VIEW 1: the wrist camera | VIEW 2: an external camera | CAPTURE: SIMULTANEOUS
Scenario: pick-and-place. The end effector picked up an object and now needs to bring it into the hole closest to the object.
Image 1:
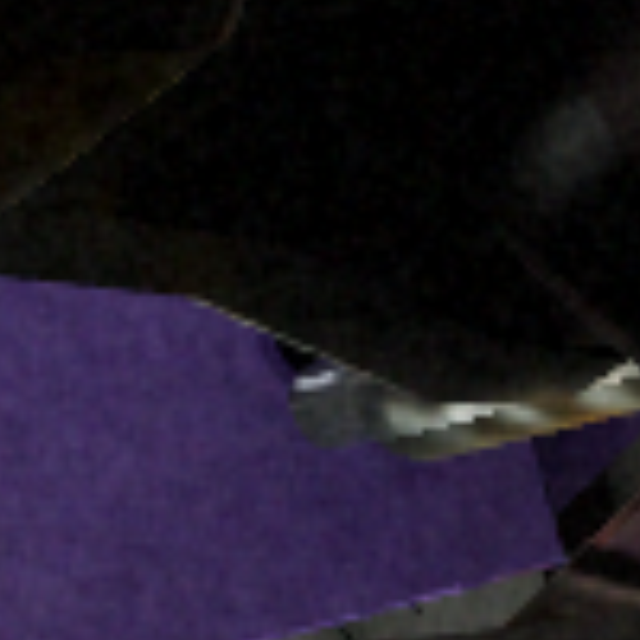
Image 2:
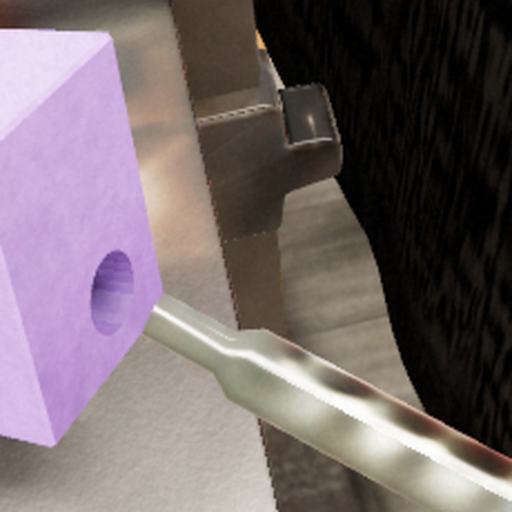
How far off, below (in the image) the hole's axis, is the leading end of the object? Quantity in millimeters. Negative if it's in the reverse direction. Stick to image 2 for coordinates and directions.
+1.9
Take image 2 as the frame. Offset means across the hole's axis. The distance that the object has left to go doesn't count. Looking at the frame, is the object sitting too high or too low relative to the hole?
Too low
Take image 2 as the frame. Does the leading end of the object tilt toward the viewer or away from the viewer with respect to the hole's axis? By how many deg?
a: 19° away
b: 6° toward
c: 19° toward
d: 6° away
c
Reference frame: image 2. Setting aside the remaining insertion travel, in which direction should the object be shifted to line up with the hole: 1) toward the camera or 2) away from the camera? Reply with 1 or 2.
2
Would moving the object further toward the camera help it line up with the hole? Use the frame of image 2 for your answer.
No
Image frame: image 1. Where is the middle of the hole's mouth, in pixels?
(341, 319)
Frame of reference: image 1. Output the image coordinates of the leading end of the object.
(332, 404)
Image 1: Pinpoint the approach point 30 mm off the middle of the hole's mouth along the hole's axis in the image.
(334, 326)
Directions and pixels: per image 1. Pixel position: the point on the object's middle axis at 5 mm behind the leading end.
(365, 395)
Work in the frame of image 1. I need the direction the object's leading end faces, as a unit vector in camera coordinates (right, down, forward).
[-0.51, 0.27, 0.81]
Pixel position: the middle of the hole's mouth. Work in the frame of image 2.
(112, 293)
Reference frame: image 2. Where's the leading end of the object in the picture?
(153, 314)
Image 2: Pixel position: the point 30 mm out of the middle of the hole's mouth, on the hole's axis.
(327, 327)
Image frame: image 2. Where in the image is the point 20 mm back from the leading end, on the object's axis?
(296, 391)
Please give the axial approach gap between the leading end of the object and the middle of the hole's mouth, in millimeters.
9.1 mm
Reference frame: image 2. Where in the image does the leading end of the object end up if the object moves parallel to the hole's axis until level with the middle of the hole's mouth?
(91, 304)
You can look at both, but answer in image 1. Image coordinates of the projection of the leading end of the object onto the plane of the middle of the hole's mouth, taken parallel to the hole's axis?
(335, 399)
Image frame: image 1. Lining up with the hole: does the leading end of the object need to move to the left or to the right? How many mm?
right, 0.4 mm
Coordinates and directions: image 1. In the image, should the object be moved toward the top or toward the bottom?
Top
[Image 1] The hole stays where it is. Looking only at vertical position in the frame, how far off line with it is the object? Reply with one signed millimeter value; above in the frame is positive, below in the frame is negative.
-5.3 mm
